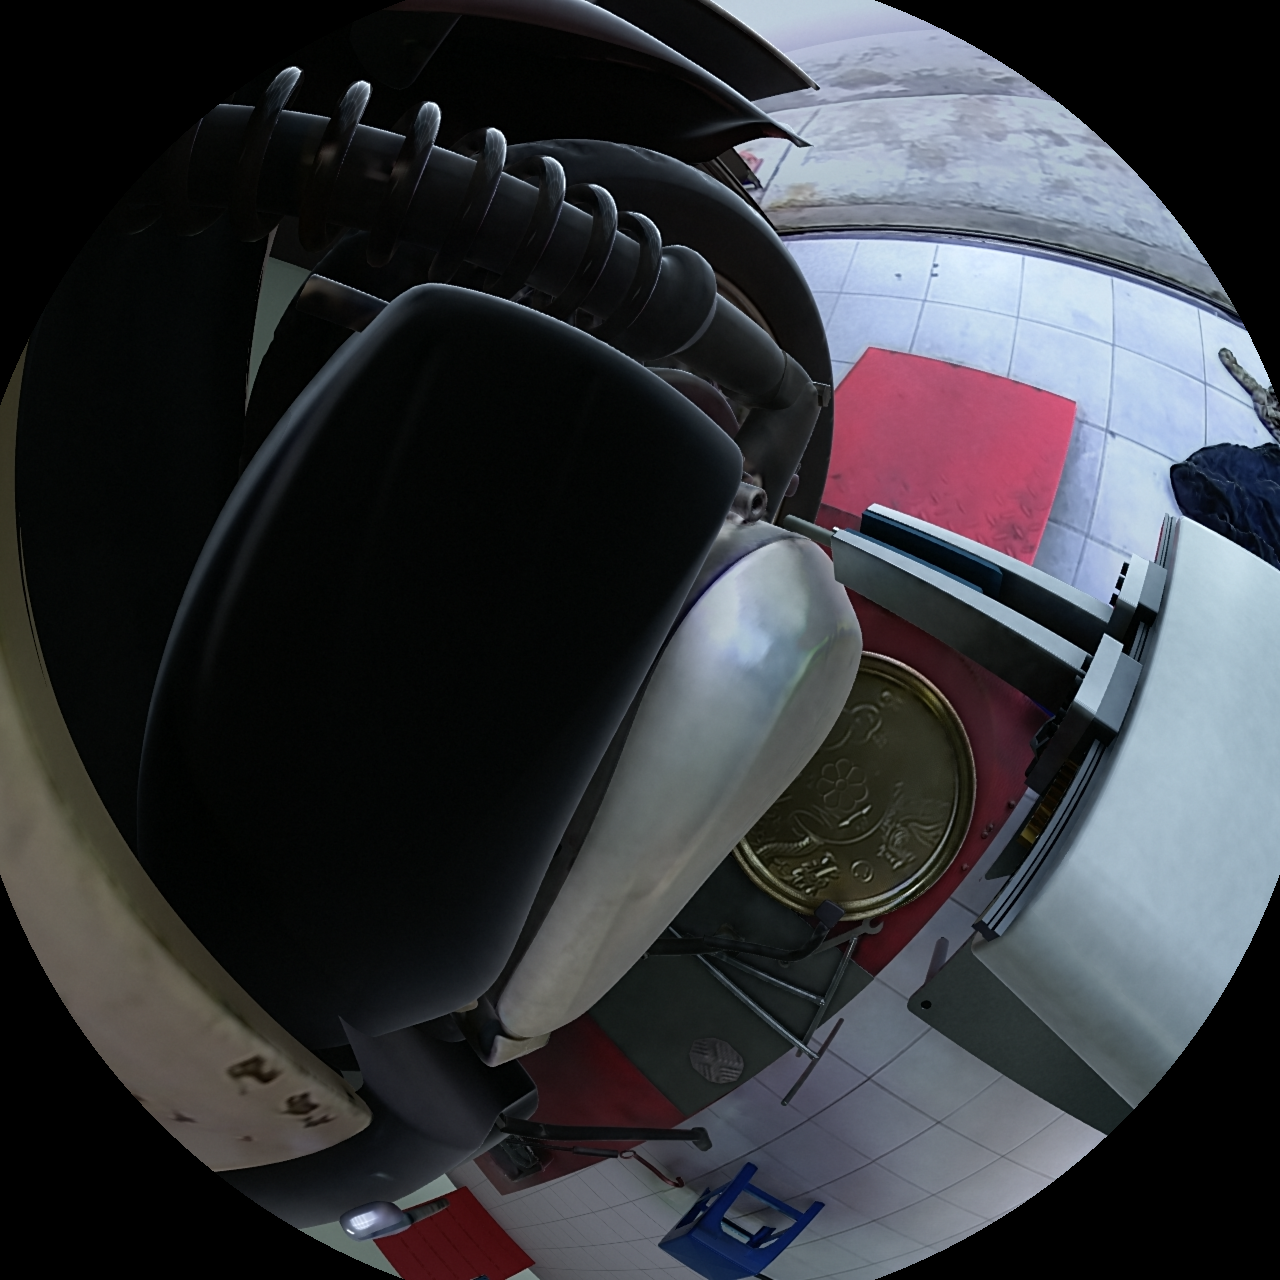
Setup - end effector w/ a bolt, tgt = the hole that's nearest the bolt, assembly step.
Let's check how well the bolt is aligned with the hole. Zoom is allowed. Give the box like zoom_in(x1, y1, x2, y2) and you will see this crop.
zoom_in(710, 450, 850, 590)
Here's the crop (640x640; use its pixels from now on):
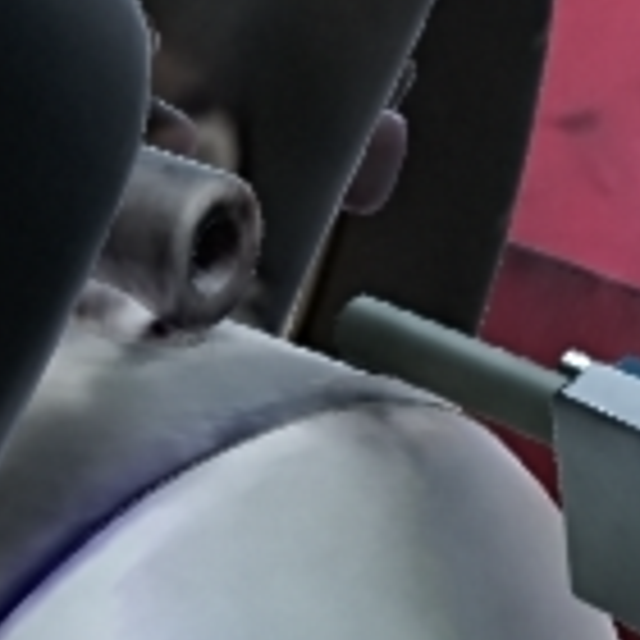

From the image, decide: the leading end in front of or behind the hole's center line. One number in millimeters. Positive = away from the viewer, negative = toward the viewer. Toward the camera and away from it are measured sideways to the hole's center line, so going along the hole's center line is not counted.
8

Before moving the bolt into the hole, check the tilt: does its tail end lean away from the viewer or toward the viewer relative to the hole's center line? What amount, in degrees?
11 degrees toward

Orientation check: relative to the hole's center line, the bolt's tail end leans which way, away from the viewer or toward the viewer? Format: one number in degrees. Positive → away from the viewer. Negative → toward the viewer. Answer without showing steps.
-11

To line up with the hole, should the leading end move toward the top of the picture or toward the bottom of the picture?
Up

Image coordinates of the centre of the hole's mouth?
(216, 256)

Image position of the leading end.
(353, 325)

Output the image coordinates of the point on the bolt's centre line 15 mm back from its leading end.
(476, 376)

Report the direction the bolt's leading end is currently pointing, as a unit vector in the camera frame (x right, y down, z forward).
[-0.49, -0.46, 0.74]

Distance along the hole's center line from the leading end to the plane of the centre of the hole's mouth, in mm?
11 mm

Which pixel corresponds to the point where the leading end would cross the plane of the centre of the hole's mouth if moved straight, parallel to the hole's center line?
(257, 288)

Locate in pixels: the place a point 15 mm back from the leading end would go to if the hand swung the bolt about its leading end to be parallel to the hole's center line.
(493, 382)
